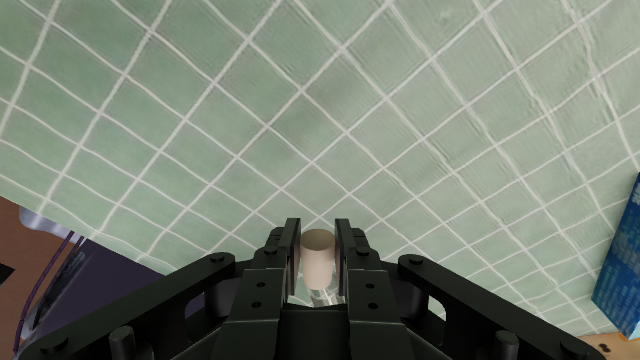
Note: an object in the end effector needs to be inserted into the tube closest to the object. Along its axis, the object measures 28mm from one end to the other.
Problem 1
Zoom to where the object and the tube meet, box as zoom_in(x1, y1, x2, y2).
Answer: zoom_in(270, 210, 380, 320)
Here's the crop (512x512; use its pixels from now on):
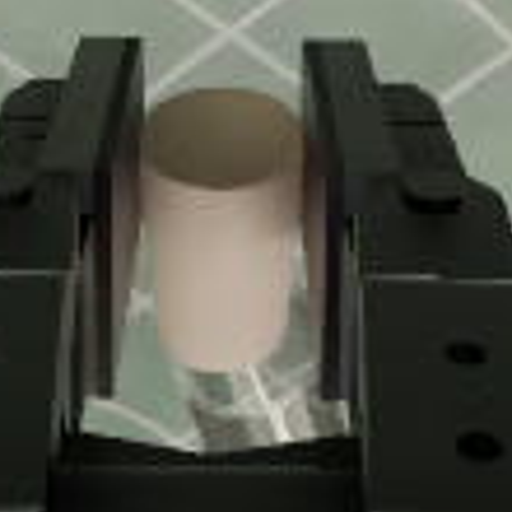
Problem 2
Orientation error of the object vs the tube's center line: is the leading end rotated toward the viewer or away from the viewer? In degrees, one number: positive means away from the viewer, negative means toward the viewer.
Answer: -7
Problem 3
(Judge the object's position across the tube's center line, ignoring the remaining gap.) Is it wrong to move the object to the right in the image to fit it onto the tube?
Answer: No
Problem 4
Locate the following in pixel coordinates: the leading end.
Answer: (221, 325)
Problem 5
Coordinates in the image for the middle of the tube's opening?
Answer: (246, 339)
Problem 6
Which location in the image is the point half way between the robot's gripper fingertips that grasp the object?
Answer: (221, 145)
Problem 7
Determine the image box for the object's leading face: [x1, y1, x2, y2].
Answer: [155, 280, 286, 375]
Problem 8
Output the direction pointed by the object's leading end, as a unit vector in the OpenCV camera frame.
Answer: [-0.01, 0.90, 0.43]
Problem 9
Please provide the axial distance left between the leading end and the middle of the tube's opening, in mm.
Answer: 4.1 mm
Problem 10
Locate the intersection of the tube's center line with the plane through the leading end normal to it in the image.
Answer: (238, 319)
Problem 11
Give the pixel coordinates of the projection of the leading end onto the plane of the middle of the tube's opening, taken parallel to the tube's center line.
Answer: (228, 345)
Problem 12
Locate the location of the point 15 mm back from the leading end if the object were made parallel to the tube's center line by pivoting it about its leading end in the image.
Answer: (190, 247)
